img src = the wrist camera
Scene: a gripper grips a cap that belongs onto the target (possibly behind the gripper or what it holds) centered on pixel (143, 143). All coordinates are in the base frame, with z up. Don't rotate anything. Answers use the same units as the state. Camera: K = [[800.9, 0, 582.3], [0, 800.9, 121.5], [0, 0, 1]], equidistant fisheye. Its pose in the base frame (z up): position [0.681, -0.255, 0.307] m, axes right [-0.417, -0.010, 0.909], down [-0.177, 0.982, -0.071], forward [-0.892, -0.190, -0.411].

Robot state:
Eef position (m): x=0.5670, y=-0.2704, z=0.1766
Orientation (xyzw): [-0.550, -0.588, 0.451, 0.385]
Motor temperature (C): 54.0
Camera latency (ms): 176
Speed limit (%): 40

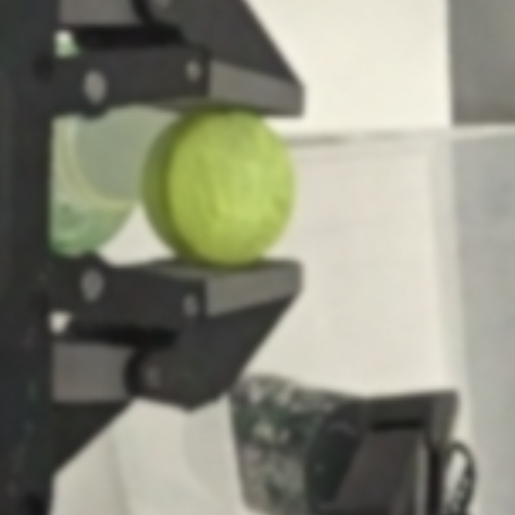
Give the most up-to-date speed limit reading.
40%
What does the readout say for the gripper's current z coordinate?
0.1766 m
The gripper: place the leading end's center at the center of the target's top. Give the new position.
x=0.5663, y=-0.2809, z=0.1499
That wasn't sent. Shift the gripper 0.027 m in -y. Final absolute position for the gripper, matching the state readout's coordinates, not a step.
x=0.5670, y=-0.2974, z=0.1766
